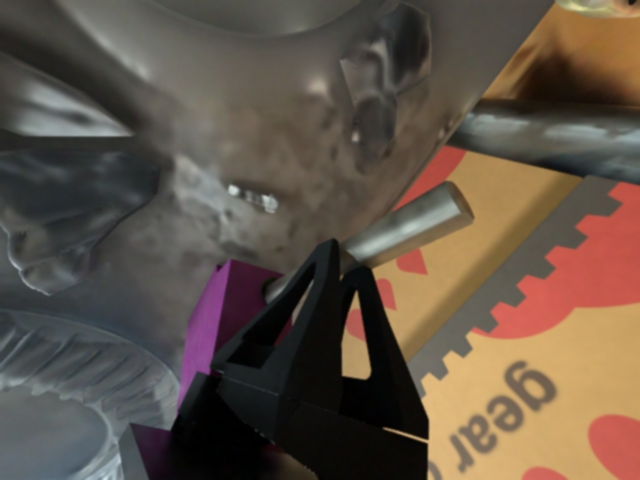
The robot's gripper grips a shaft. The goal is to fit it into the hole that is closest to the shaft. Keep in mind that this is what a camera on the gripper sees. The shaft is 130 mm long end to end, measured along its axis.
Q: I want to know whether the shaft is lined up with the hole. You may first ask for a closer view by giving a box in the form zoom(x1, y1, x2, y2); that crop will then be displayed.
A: zoom(220, 240, 320, 340)
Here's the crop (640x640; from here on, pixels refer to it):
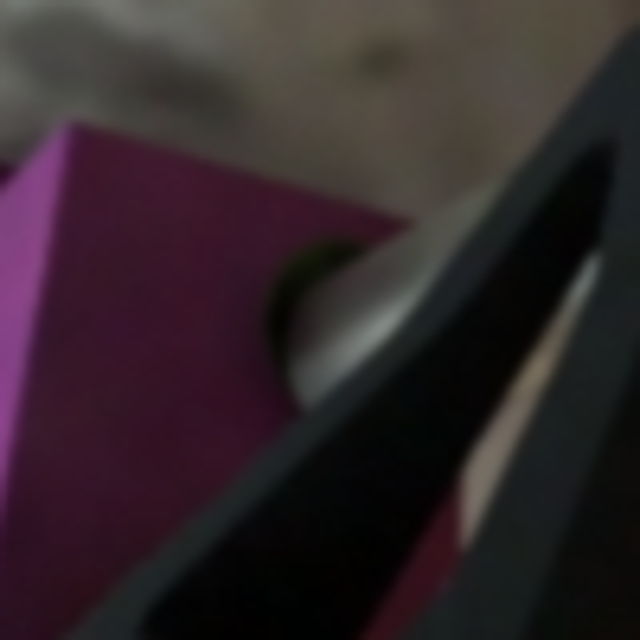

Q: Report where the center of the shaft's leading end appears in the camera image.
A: [358, 364]

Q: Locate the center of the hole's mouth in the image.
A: [352, 331]

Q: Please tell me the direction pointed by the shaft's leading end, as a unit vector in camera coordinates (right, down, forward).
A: [-0.67, 0.43, 0.60]

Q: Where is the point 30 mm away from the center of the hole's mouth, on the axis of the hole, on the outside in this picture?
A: [505, 233]

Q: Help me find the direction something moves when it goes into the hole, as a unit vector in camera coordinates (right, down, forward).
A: [-0.63, 0.46, 0.63]

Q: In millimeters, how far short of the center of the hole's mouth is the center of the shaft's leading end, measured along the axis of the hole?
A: 1.5 mm

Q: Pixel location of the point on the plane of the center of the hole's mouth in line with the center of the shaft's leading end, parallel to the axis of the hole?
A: [351, 368]

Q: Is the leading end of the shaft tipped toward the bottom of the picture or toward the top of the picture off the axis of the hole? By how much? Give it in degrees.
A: 2.6 deg up

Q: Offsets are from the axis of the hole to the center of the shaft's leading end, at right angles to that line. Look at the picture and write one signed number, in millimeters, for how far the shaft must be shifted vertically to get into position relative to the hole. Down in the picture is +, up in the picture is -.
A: -3.4 mm

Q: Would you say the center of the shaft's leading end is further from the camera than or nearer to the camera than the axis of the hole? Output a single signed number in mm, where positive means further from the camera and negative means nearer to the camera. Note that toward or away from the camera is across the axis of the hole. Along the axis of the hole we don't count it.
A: -2.7

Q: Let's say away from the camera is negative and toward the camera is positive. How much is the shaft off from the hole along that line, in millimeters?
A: +2.7 mm
